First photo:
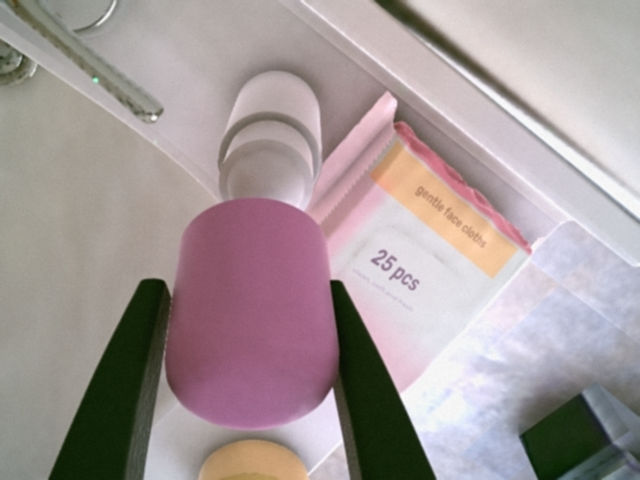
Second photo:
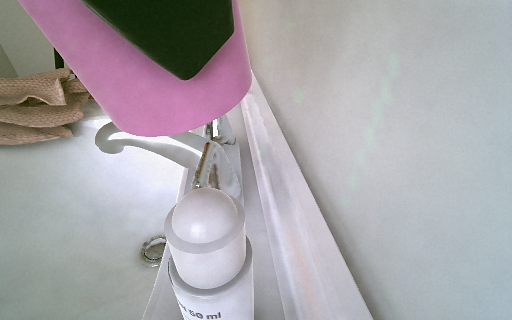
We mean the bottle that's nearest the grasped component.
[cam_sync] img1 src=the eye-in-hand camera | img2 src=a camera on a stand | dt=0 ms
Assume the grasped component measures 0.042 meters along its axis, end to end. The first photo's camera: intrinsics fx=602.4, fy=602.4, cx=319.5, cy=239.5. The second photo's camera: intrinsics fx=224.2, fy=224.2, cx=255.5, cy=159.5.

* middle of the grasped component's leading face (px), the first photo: x=254, y=255
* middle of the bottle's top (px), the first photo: x=264, y=198
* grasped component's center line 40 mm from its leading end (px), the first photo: x=253, y=393
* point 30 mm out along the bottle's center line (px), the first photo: x=257, y=240
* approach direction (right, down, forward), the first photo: [-0.03, -0.43, 0.90]
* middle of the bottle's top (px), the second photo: x=202, y=196
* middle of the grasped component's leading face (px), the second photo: x=183, y=89
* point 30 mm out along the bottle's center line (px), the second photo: x=189, y=118
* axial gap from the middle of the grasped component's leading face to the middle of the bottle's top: 38.0 mm
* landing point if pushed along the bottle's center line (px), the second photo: x=201, y=196
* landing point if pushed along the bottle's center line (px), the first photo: x=263, y=198

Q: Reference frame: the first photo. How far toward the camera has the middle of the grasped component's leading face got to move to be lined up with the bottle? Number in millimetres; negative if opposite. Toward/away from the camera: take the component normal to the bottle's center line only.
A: 0.2

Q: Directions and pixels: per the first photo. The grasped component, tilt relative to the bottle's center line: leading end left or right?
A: left

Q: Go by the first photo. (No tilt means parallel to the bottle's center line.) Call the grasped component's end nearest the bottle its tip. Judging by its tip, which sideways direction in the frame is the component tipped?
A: Left

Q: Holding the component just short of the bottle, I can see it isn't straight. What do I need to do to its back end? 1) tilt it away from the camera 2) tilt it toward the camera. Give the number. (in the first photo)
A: 2

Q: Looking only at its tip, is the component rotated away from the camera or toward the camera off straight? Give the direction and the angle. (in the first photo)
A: Toward the camera, 16°
